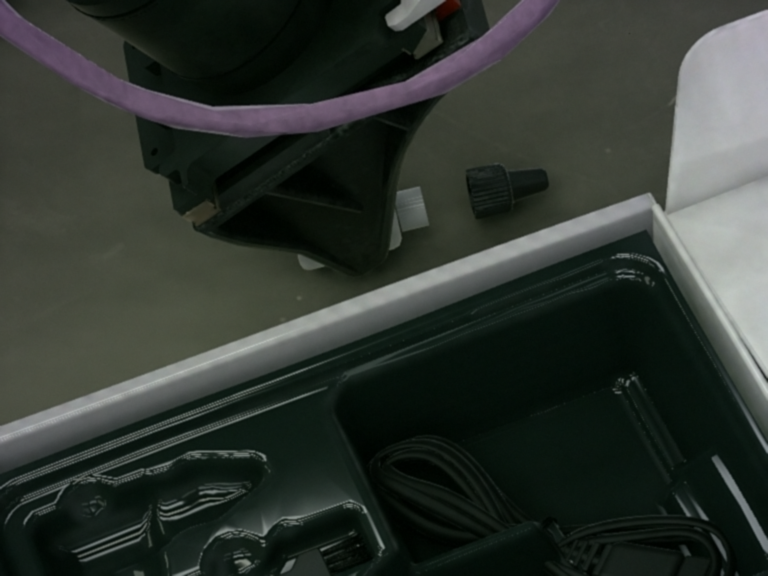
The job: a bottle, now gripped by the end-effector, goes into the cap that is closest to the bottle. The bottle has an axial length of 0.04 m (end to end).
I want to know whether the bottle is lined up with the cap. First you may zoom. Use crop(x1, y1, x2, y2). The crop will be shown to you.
crop(370, 130, 510, 270)
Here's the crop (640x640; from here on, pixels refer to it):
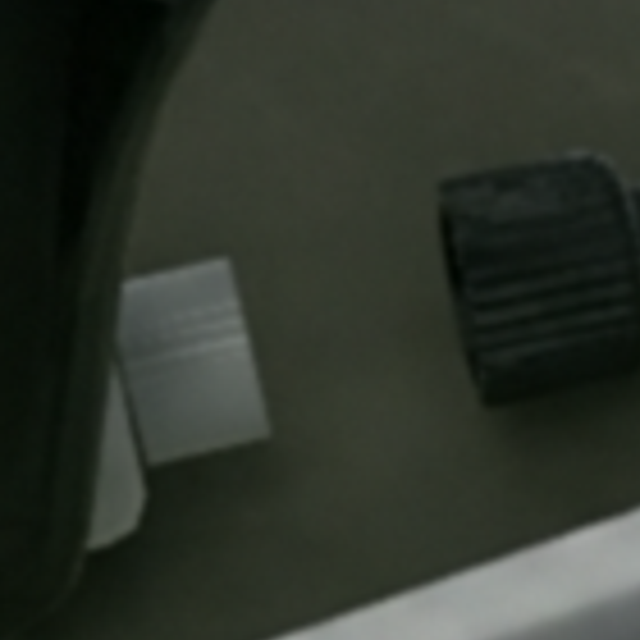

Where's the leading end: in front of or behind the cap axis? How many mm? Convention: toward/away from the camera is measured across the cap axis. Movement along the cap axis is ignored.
Can't tell exactly from this view: probably between 10.0 mm in front and 6.0 mm behind. I'd look again from closer, or from another side.

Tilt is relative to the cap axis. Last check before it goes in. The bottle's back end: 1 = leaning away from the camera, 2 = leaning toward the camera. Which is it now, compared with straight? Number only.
1

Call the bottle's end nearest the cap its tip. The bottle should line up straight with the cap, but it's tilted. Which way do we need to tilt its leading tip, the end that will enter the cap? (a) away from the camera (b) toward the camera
a

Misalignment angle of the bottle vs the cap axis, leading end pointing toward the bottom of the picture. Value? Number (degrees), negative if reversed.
-2

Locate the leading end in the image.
(248, 346)

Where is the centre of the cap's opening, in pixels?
(459, 295)

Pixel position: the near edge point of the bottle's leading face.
(249, 346)

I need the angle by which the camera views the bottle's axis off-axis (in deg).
90°

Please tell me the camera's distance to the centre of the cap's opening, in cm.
88.7 cm

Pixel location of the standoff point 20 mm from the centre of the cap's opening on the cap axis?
(162, 356)

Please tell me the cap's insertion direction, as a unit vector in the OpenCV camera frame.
[0.98, -0.20, 0.05]

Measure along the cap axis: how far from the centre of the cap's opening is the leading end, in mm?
14.8 mm

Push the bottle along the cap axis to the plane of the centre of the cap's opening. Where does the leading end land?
(470, 301)

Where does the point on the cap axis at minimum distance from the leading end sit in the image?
(239, 340)
